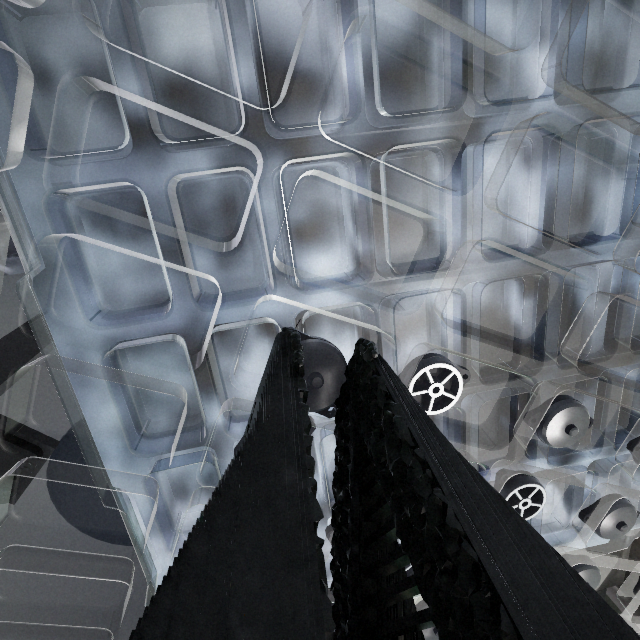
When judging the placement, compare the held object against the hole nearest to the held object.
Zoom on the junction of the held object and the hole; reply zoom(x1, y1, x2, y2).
zoom(120, 170, 420, 470)
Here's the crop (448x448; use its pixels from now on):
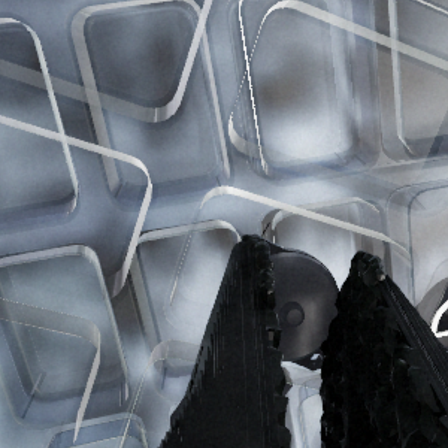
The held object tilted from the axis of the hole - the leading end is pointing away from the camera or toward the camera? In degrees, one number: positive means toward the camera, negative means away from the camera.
-9
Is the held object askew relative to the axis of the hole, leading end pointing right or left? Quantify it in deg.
Left, 6°
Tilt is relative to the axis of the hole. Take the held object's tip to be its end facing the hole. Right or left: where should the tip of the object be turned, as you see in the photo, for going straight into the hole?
right
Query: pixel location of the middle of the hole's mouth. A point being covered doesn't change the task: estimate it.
[295, 286]
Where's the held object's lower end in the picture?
[283, 301]
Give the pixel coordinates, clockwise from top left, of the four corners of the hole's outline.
[206, 186], [424, 252], [370, 372], [160, 322]
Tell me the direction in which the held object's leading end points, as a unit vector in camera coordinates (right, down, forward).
[-0.23, -0.16, 0.96]
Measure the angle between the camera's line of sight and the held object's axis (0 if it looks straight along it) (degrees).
20°
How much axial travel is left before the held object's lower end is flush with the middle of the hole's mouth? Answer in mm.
4.5 mm
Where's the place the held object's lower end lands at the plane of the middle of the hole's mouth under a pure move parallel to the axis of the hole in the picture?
[279, 290]
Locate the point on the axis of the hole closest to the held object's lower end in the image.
[299, 297]
